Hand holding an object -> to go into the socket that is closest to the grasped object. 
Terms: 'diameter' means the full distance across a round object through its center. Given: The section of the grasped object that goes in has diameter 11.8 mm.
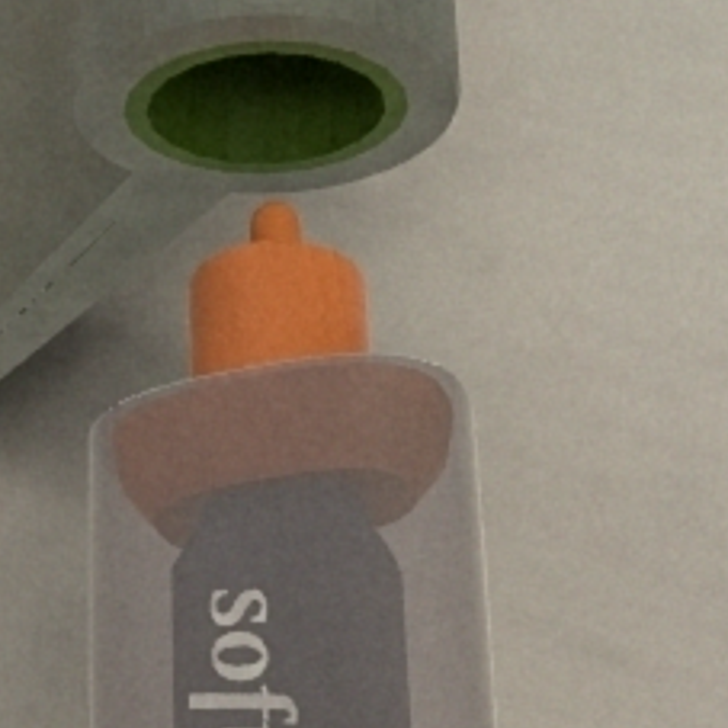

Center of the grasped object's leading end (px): [274, 206]
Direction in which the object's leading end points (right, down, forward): [-0.06, -0.92, 0.39]
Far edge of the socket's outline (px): [269, 164]
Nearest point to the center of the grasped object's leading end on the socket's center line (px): [271, 203]
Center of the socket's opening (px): [266, 110]
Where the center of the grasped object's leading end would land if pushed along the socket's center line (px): [269, 113]
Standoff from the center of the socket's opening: 6.8 mm
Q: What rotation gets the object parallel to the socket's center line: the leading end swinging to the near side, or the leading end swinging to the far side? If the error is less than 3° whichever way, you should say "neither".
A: Near side
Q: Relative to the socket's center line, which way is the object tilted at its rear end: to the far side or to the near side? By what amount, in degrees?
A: 11° to the near side
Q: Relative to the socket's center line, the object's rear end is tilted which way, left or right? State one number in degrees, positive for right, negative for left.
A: -1
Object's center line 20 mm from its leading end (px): [284, 466]
